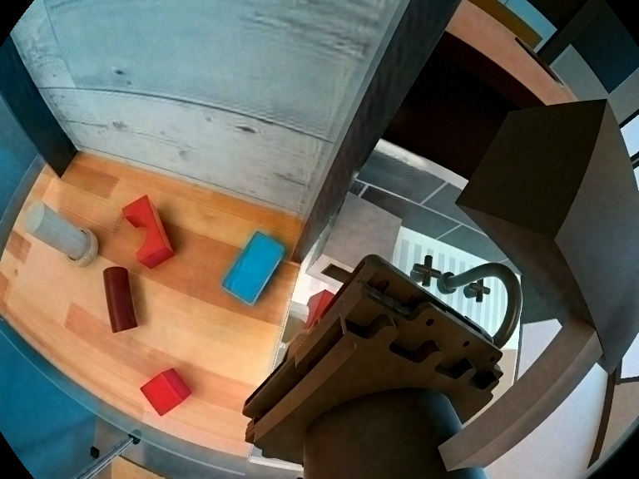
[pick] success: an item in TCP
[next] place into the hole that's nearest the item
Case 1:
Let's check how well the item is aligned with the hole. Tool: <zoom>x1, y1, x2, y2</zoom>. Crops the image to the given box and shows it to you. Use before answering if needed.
<zoom>300, 230, 400, 330</zoom>
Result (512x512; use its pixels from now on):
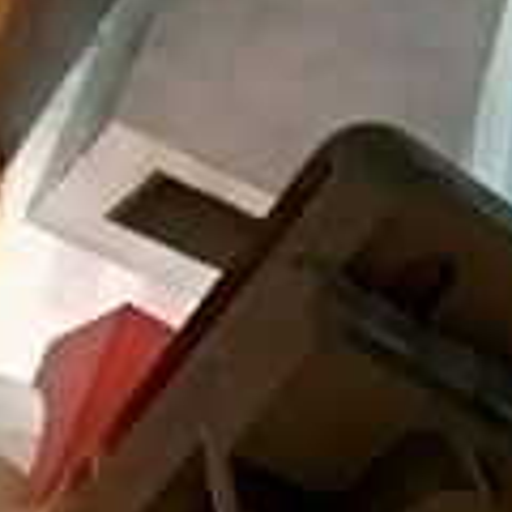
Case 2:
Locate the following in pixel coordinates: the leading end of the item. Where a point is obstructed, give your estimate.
x=166, y=364
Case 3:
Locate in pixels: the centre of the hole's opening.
x=226, y=241
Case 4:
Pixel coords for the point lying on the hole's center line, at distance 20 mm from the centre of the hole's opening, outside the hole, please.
x=182, y=354
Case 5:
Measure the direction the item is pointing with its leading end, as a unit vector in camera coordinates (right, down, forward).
[0.36, -0.76, 0.54]
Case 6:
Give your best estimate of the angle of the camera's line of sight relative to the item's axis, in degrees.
68.8 degrees
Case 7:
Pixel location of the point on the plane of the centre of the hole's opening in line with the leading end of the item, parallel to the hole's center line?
x=215, y=237
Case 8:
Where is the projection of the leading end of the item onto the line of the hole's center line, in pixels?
x=177, y=367
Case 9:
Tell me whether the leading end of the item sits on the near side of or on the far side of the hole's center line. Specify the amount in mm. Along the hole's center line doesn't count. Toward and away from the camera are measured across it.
Unclear from this view: somewhere between 6.0 mm to the near side and 4.0 mm to the far side. A closer look or another angle would help.
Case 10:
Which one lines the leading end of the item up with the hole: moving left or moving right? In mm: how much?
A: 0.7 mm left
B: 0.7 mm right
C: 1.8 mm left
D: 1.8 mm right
D
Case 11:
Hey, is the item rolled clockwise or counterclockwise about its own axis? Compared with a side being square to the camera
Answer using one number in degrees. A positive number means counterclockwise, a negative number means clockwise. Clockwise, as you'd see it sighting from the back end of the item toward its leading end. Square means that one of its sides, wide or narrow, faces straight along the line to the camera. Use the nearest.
-22.0
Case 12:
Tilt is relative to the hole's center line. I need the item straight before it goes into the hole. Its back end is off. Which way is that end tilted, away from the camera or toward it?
Toward the camera.
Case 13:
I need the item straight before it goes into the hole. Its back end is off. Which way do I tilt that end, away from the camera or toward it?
Away from the camera.
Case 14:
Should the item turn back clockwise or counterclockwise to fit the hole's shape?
counterclockwise
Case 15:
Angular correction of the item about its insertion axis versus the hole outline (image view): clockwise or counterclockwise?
counterclockwise
